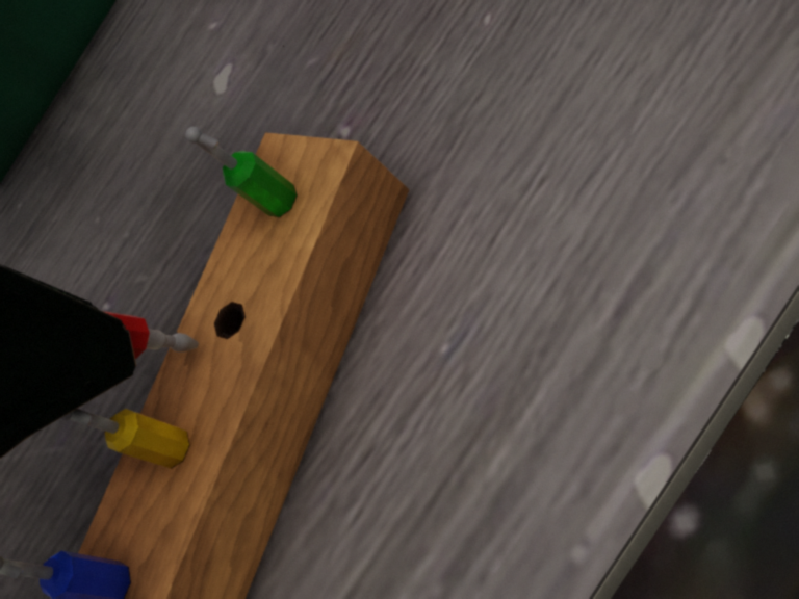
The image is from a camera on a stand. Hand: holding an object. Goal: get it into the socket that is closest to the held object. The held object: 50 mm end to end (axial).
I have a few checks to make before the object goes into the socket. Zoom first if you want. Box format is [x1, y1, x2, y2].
[80, 230, 280, 430]
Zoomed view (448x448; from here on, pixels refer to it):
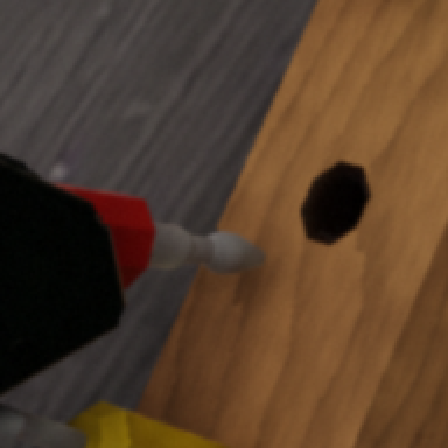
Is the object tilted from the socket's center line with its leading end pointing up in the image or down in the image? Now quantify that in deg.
14° up
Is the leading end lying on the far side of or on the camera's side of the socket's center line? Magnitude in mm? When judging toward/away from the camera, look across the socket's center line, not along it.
3.5 mm to the far side
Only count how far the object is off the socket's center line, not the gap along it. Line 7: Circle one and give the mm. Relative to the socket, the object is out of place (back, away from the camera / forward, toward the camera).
Back, away from the camera, 3.5 mm
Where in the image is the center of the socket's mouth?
(334, 203)
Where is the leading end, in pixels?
(261, 257)
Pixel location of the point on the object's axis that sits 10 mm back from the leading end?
(184, 248)
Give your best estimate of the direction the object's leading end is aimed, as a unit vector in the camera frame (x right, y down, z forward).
[0.60, 0.14, 0.79]
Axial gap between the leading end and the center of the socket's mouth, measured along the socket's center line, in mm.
2.3 mm
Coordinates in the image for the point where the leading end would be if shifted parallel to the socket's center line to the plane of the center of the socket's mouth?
(276, 265)
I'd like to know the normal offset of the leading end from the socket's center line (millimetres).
9.3
